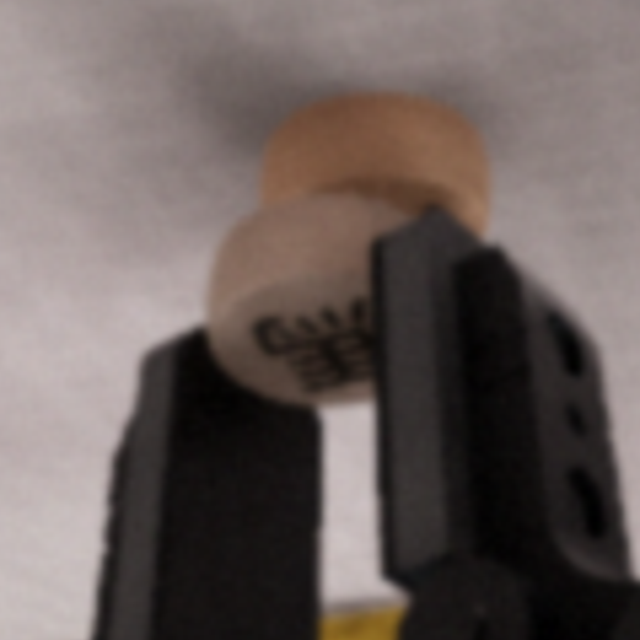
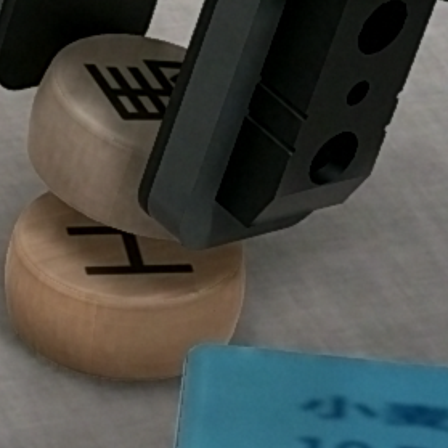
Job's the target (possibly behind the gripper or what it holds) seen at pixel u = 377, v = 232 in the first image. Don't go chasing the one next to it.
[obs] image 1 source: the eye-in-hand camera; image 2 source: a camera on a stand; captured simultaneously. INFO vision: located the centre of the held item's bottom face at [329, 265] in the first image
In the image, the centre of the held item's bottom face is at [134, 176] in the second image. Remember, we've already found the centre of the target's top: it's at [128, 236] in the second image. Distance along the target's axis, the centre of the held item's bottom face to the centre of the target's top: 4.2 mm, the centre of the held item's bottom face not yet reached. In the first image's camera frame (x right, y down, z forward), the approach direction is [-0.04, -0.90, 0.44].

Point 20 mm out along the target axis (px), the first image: [381, 406]
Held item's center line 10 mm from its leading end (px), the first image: [329, 342]
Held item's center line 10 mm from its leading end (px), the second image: [161, 98]
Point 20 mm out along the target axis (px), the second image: [144, 74]
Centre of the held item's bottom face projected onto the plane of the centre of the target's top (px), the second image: [131, 209]
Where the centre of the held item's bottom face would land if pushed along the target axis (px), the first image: [329, 230]
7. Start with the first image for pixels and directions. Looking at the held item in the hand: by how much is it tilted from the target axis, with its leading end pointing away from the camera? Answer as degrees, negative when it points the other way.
12
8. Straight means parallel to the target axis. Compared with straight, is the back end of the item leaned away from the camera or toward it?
Toward the camera
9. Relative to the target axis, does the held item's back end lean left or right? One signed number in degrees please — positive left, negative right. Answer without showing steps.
0
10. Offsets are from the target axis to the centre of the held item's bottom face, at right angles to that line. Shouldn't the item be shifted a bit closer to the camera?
No
